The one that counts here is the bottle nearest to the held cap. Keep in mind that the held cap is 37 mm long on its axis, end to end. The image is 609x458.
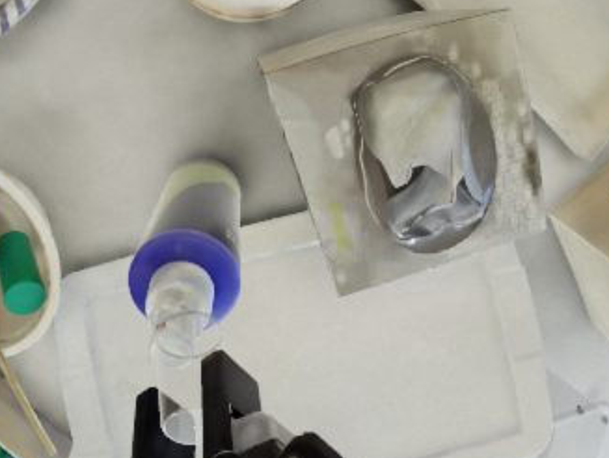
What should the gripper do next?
Swing the held cap's tail end 10° left and 12° closer to the camera, pivoting on its leading end. Shift the held cap 0.0052 m left and 0.0119 m farther from the camera. Then guide it straight on.
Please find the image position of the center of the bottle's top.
(170, 353)
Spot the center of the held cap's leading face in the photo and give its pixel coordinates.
(189, 335)
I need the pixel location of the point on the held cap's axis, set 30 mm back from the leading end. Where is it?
(195, 408)
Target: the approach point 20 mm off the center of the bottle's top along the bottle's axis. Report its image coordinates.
(163, 388)
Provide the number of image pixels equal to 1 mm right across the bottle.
2.8
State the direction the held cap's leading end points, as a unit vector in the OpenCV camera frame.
[-0.14, -0.66, 0.74]
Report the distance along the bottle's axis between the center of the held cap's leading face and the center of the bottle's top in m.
0.0045 m
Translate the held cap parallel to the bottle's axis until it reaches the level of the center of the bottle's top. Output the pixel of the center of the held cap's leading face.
(190, 328)
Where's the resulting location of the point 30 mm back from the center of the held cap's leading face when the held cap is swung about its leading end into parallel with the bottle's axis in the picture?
(180, 392)
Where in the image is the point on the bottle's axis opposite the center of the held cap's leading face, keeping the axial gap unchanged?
(169, 360)
